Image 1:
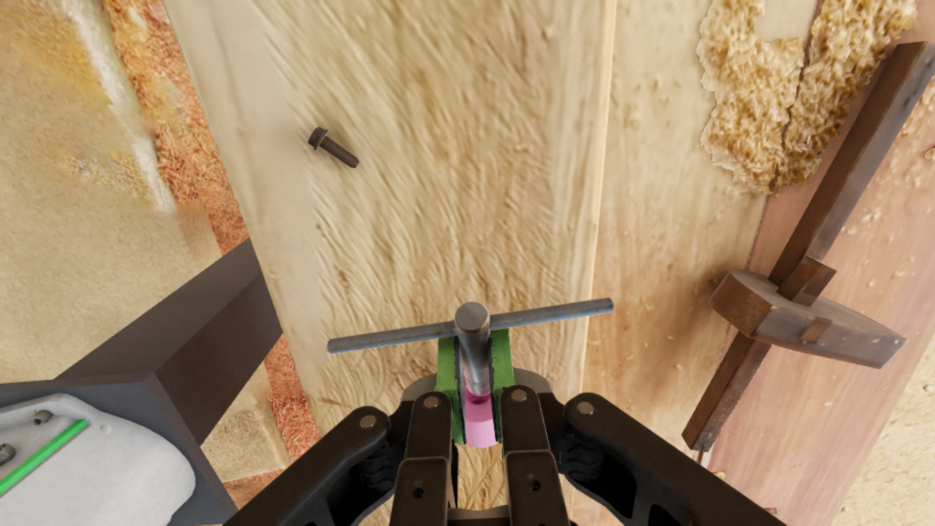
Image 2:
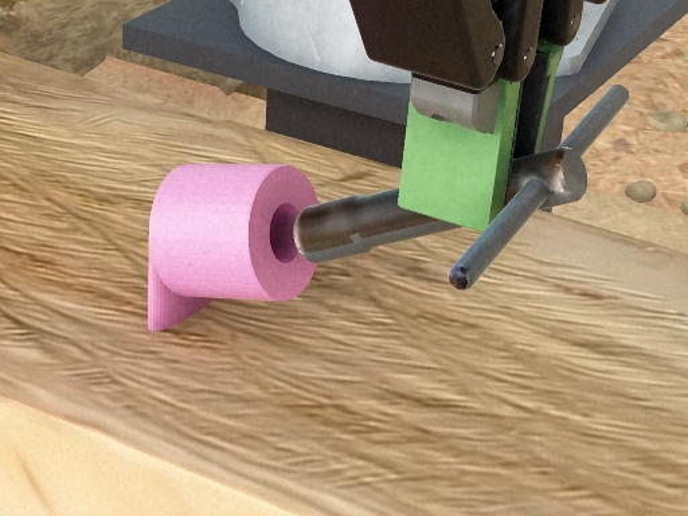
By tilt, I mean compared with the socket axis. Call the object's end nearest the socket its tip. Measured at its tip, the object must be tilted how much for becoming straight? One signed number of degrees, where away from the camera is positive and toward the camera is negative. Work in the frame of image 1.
-13°

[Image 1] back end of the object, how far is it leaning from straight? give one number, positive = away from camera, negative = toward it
-13°

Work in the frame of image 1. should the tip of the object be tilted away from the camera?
no

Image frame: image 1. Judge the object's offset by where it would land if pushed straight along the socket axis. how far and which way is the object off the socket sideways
1.7 mm right

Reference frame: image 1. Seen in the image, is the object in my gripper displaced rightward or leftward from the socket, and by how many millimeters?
Rightward, 1.7 mm
